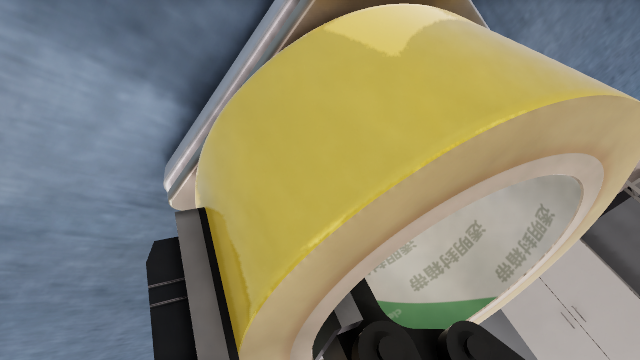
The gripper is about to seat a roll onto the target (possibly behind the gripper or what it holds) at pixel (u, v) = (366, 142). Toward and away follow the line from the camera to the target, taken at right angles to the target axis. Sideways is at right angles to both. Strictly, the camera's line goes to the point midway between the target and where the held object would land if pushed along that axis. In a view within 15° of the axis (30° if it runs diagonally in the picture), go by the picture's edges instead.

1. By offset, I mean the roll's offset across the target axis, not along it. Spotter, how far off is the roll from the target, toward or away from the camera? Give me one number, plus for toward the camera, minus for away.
-1.2 mm
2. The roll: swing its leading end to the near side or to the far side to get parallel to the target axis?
Near side
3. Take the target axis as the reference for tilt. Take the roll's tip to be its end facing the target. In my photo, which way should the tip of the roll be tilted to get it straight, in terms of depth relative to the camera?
Toward the camera
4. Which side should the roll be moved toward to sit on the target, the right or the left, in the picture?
right
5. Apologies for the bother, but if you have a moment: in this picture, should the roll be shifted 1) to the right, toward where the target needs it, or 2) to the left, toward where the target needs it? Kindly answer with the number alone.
1
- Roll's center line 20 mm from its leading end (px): (392, 213)
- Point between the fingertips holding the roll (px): (245, 242)
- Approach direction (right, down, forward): [-0.36, -0.71, 0.61]
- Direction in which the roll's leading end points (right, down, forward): [-0.40, -0.64, 0.66]
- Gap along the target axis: 8.6 mm
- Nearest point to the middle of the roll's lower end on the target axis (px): (378, 159)
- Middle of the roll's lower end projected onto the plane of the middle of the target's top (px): (350, 156)
